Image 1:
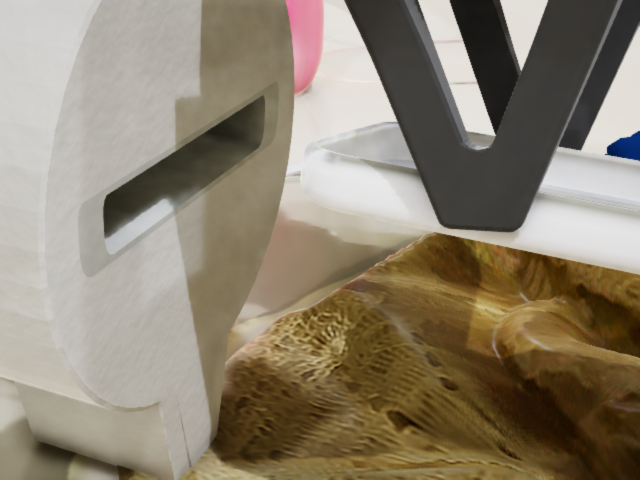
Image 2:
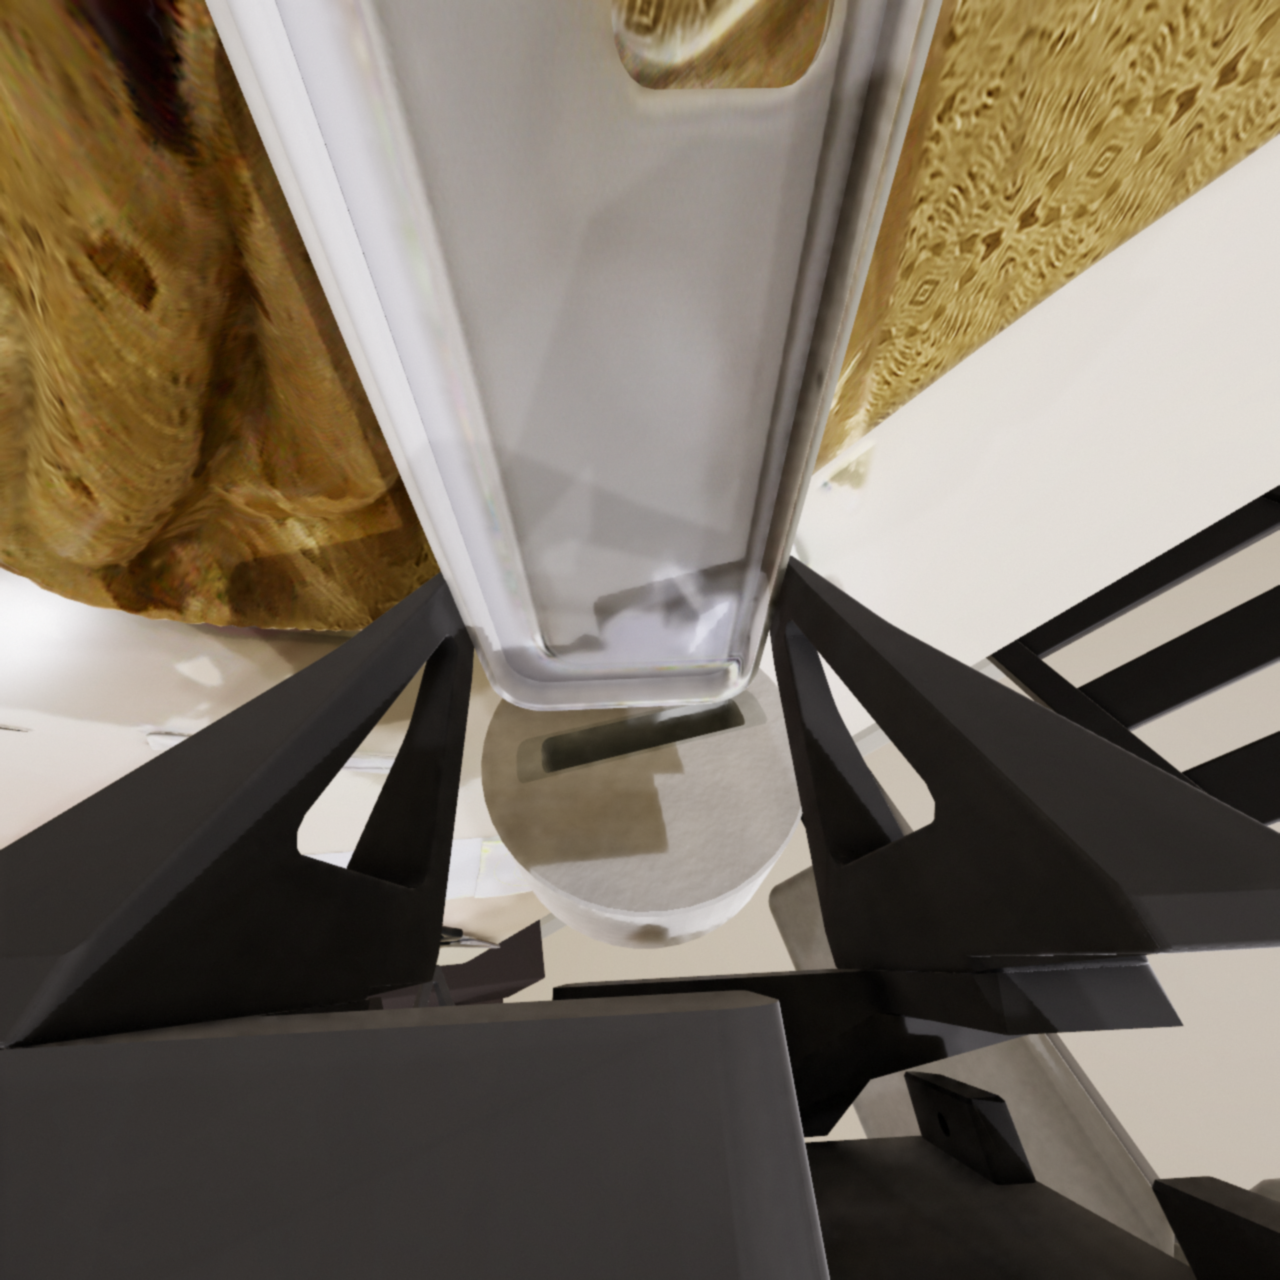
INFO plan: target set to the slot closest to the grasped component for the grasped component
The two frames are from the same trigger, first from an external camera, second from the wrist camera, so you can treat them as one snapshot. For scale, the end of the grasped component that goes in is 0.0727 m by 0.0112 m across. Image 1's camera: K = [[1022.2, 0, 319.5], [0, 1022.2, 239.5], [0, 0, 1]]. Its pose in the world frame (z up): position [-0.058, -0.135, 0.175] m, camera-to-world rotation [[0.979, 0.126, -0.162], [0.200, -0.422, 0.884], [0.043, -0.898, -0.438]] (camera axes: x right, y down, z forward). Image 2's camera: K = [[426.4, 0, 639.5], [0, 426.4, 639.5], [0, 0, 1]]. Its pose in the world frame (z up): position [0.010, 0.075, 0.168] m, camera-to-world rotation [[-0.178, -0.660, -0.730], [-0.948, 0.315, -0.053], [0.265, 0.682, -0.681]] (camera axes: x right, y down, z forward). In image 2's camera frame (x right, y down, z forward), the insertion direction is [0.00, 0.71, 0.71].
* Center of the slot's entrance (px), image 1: (195, 166)
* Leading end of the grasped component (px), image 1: (341, 152)
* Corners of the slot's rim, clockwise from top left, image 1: (102, 198), (265, 93), (264, 143), (105, 260)
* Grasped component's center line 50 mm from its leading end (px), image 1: (566, 195)
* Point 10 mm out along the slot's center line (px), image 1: (233, 174)
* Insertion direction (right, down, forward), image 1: [-0.92, -0.20, 0.33]
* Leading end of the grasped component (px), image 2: (626, 695)
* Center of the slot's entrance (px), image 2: (644, 731)
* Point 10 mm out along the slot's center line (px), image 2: (645, 715)
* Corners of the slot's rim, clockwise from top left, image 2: (538, 739), (732, 695), (747, 724), (543, 774)
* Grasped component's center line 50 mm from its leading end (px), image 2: (618, 551)
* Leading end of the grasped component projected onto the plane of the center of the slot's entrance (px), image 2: (628, 753)
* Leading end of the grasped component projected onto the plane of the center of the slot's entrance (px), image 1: (211, 128)
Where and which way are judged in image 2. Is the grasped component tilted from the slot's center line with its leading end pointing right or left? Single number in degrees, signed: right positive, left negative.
1.0
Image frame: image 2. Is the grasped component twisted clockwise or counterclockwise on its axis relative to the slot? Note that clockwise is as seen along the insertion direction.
Clockwise
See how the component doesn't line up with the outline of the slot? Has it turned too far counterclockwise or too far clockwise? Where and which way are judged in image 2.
clockwise
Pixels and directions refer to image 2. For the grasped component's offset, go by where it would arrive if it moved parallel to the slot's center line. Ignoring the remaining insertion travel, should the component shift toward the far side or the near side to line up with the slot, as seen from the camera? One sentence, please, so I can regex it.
It should shift toward the far side.
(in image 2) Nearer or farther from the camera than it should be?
nearer
